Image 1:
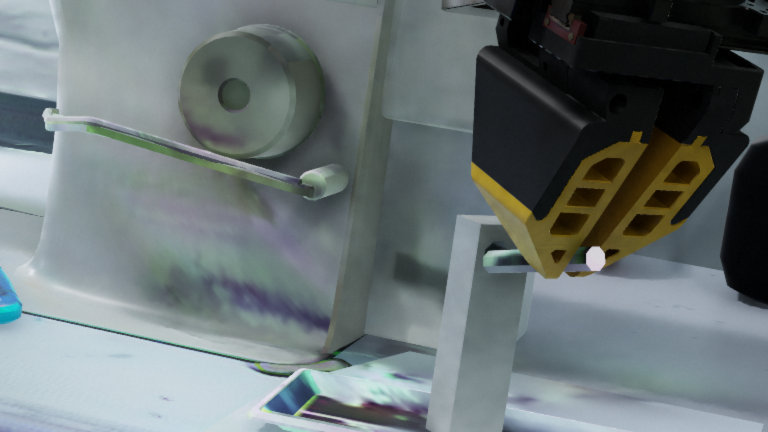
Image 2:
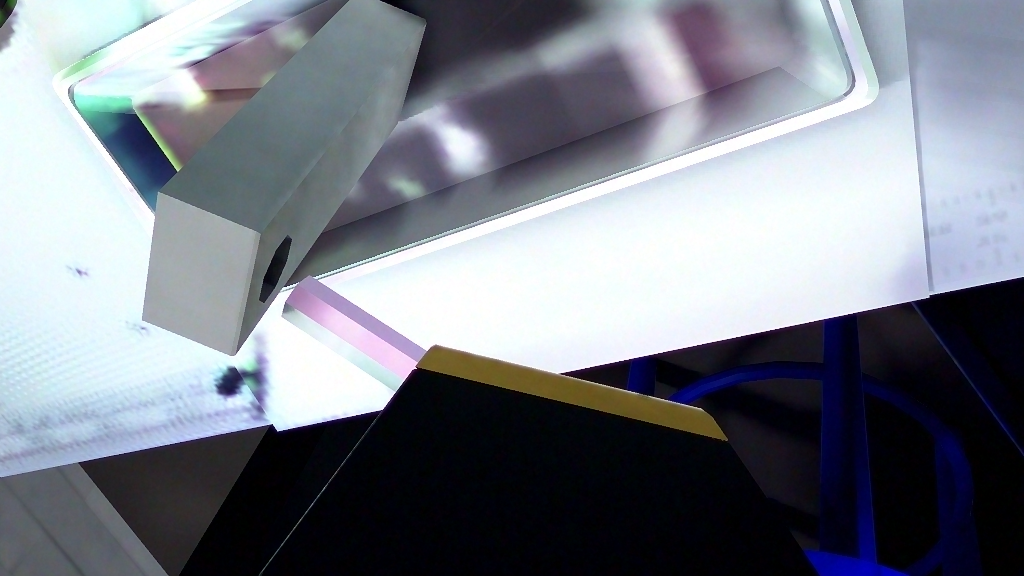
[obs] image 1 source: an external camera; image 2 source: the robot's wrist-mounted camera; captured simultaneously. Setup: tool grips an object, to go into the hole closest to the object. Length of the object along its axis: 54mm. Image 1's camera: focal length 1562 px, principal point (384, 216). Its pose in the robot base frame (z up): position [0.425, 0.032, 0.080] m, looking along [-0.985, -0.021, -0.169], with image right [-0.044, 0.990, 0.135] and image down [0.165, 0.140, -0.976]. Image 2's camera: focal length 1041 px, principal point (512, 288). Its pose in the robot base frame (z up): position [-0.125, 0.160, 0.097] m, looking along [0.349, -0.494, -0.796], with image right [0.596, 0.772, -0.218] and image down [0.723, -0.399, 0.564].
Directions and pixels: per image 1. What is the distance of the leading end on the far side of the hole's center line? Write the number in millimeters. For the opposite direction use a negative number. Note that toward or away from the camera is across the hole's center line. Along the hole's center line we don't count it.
-4.0
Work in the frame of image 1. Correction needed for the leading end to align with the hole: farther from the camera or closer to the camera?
Farther
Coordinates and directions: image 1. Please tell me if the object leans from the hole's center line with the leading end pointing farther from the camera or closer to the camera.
Farther
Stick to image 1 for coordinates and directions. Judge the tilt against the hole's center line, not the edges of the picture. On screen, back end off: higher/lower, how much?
Higher, 13.8°
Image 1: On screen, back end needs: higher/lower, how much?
Lower, 13.8°
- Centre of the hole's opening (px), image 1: (496, 256)
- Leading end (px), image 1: (492, 261)
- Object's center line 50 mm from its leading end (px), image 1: (586, 259)
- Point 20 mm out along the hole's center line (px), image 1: (532, 270)
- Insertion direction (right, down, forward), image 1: [-0.52, -0.21, 0.83]
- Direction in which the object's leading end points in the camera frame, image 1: [-0.52, 0.04, 0.85]
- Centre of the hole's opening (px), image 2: (275, 269)
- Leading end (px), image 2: (298, 297)
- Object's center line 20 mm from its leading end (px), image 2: (408, 369)
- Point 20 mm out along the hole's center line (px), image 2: (403, 320)
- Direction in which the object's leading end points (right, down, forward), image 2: [-0.84, -0.52, 0.18]
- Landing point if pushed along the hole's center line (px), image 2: (273, 287)
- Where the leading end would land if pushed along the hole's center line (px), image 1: (485, 259)
